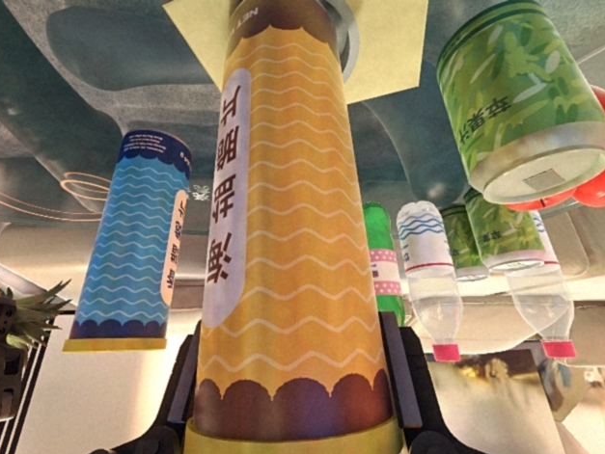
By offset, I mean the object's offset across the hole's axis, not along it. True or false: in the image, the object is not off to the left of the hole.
False
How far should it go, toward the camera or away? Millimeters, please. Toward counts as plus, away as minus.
-5 mm
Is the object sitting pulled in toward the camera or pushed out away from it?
Pulled in toward the camera, 5 mm.
